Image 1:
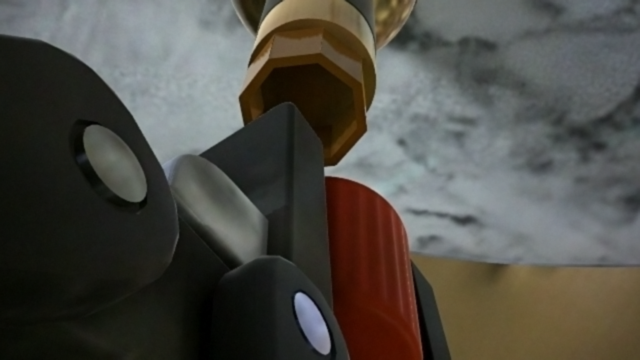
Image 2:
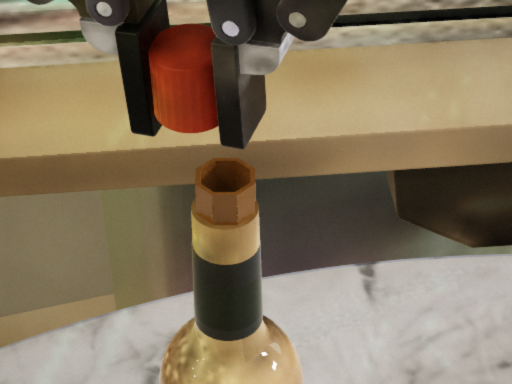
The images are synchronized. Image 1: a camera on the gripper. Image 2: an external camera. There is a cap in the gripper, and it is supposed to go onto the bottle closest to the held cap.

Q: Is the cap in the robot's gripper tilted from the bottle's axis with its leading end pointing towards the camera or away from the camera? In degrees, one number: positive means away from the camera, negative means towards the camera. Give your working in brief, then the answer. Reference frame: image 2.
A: If it were straight, the cap would be seen about 54° from end-on
It's seen about 51° from end-on
Its tail end leans 54 - 51 = 3° towards the camera, so its leading end points away from the camera
So: 3
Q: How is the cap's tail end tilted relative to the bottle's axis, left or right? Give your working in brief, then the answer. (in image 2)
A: Leading end at [193, 107]
20 mm back along its center line: [186, 52]
If it were straight, that would be at [190, 49]
The difference has a component of 3.6 px left
At about 3.59 px/mm, that's 3.6 / 3.59 = 1.0 mm
Its tail end leans asin(1.0 / 20) = 3° that way, so its leading end points right
So: Left
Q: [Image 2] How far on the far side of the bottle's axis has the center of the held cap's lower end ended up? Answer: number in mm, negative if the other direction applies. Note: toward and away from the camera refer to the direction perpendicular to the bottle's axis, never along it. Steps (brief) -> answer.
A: Image 2: leading end at [193, 107], bottle at [224, 176]
Image 1: leading end at [319, 257], bottle at [303, 115]
Let g be the gap along the axis, d the offset away from image 2's camera, and s the offset to the right in image 2
s ≈ -8.4 mm
In image 2 it looks 20.1 mm out along the axis: 0.78 g + 0.63 d + 0.01 s = 20.1
In image 1 it looks 17.5 mm out along the axis: 0.41 g + 0.81 d - 0.42 s = 17.5
Solving: g = 20.2 mm, d = 7.0 mm
So: 7.0
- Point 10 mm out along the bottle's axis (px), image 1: [299, 146]
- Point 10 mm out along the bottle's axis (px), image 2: [223, 149]
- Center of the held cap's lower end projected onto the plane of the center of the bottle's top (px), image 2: [195, 162]
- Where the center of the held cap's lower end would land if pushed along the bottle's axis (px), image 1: [323, 180]
